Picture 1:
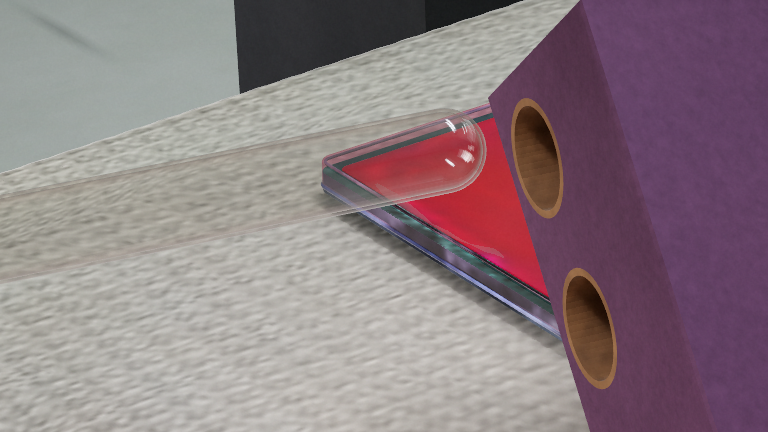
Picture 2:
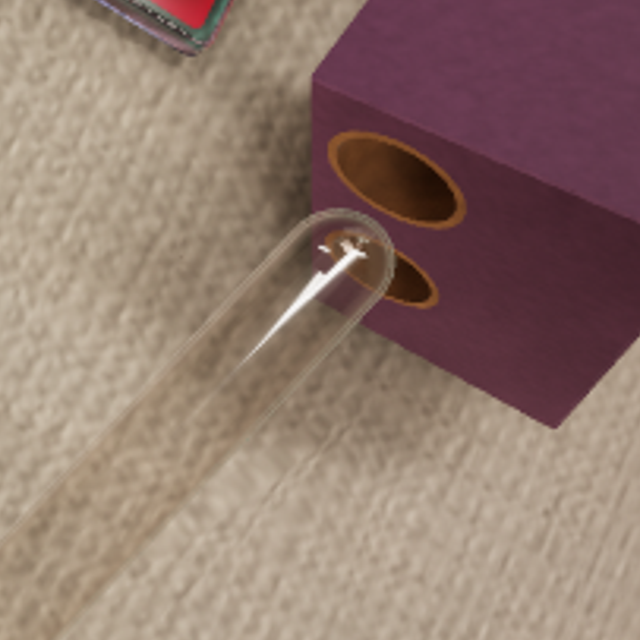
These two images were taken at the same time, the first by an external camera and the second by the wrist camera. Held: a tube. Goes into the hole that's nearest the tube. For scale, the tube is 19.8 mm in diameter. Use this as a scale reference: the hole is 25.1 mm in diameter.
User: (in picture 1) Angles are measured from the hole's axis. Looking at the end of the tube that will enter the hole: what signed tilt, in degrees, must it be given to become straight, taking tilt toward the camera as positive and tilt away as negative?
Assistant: -7.0°

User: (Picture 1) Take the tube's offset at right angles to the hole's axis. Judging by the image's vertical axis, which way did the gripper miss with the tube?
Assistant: Up

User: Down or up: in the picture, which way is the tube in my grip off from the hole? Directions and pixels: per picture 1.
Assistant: up

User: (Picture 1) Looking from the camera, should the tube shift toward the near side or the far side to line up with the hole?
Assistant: Far side
